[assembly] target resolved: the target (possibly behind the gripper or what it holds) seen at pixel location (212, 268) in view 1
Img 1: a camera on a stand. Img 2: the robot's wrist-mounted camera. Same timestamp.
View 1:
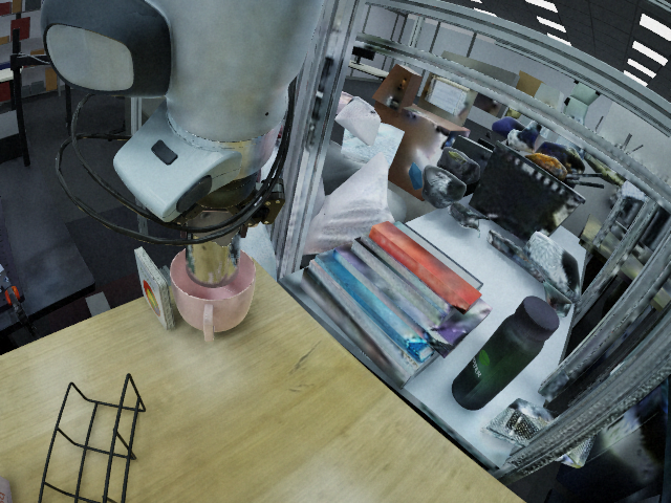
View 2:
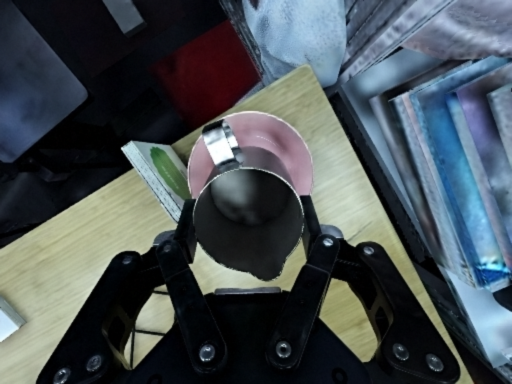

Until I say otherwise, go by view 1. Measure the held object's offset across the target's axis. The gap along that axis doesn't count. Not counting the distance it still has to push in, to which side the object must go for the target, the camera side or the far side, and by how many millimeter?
To the far side, 9.5 mm.
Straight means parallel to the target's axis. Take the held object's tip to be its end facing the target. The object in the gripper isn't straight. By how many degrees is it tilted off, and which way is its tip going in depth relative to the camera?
8°, tip away from the camera
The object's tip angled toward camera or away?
away
